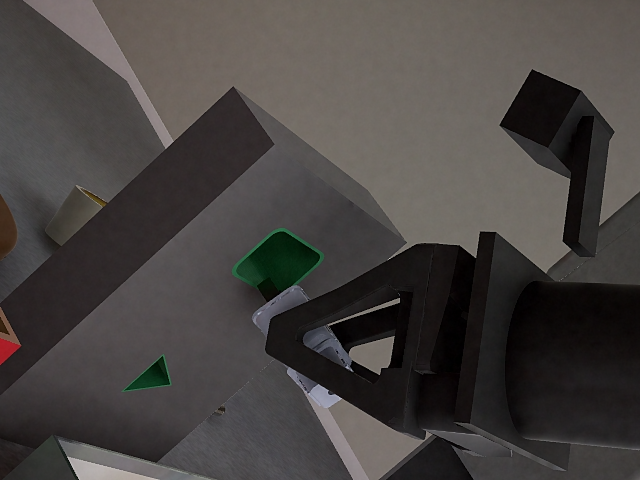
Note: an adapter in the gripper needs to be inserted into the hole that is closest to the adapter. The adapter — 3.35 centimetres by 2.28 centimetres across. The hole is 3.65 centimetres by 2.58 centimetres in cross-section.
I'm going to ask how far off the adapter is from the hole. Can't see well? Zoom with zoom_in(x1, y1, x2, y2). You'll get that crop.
zoom_in(130, 150, 360, 380)
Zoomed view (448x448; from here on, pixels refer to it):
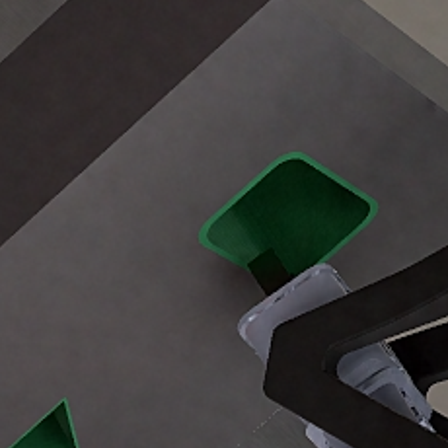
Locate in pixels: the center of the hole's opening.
(290, 222)
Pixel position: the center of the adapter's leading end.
(270, 269)
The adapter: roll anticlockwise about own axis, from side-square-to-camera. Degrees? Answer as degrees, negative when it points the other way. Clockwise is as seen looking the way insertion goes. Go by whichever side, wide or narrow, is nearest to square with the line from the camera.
+4
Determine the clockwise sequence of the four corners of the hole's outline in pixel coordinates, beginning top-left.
(198, 235), (291, 152), (378, 208), (289, 287)
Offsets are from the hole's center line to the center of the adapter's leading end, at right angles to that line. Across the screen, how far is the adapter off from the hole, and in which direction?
8.8 mm to the left
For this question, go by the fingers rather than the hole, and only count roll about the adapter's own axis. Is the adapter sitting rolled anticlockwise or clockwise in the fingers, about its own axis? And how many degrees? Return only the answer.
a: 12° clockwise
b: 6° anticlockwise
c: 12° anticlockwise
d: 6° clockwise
a
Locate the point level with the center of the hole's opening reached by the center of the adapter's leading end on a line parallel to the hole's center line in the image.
(261, 255)
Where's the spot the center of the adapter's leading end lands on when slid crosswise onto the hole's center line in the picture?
(299, 236)
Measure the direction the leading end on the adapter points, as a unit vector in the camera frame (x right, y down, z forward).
[-0.49, -0.69, 0.54]
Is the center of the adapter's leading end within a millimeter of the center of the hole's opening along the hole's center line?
no
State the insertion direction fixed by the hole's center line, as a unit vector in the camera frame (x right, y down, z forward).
[-0.48, -0.68, 0.55]
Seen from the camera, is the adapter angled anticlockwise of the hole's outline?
No
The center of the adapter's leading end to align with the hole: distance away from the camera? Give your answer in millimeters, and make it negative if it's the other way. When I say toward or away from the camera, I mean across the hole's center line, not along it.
-4.3
